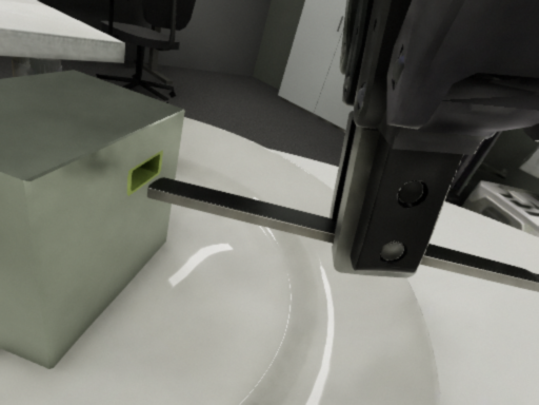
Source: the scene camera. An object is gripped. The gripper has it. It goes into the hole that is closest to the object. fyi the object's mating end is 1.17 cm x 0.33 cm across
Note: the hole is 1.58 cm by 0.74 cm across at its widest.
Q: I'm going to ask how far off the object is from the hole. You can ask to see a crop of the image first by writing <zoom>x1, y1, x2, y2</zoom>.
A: <zoom>10, 20, 300, 310</zoom>
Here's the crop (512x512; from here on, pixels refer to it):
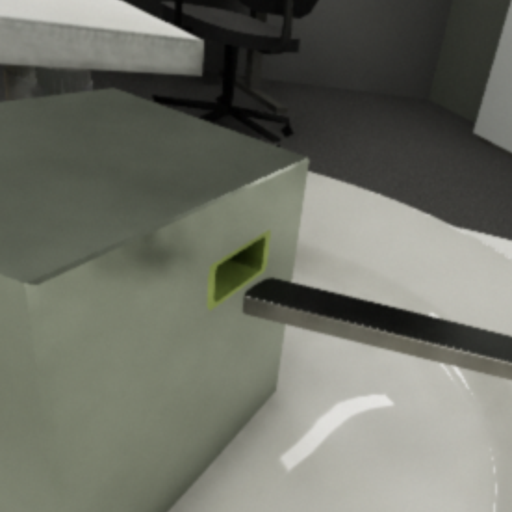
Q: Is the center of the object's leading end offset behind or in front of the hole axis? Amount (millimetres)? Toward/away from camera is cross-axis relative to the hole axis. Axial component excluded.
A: in front, 9 mm
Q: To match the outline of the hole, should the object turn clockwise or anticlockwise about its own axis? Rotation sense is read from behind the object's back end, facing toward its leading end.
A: anticlockwise
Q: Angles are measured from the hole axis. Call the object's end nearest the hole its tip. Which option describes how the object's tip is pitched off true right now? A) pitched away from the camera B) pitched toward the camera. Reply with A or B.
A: B
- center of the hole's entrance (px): (240, 268)
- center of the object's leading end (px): (254, 293)
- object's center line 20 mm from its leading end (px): (374, 324)
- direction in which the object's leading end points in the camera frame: [-0.97, -0.24, -0.01]
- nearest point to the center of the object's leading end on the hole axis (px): (281, 283)
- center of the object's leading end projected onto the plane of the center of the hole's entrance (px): (209, 277)
